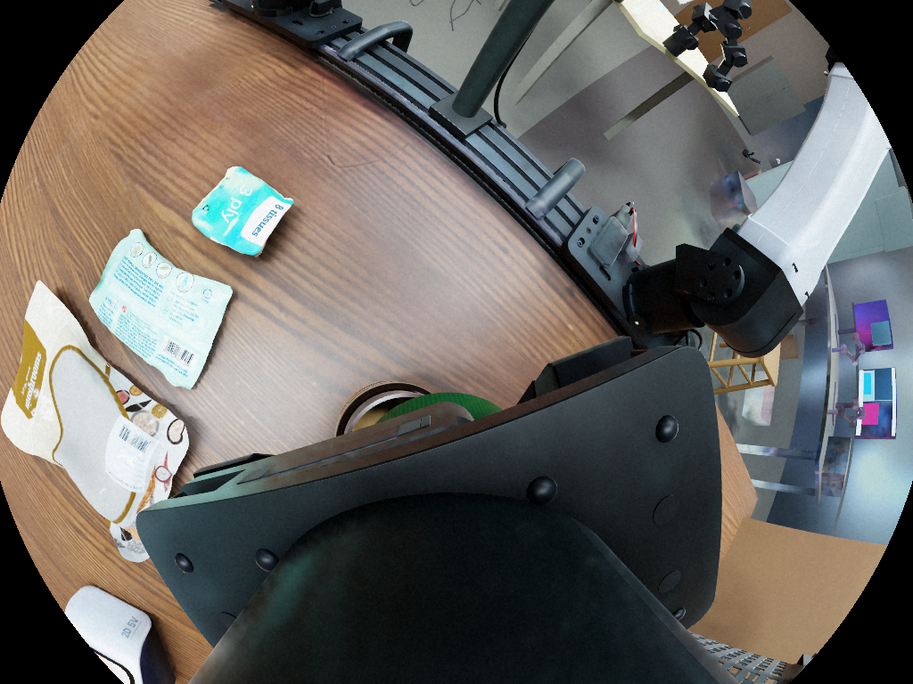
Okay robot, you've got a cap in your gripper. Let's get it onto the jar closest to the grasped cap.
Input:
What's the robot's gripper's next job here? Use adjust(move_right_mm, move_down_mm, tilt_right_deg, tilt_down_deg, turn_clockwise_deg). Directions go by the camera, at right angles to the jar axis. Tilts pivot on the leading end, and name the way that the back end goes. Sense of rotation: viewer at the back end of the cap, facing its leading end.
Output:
adjust(-10.8, 0.0, 10, -20, 0)
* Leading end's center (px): (444,468)
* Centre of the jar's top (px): (406,456)
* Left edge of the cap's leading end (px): (359,464)
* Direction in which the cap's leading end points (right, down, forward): [-0.15, -0.25, 0.96]
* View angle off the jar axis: 18 degrees
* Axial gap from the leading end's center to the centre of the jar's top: 23 mm
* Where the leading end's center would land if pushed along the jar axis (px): (429,454)
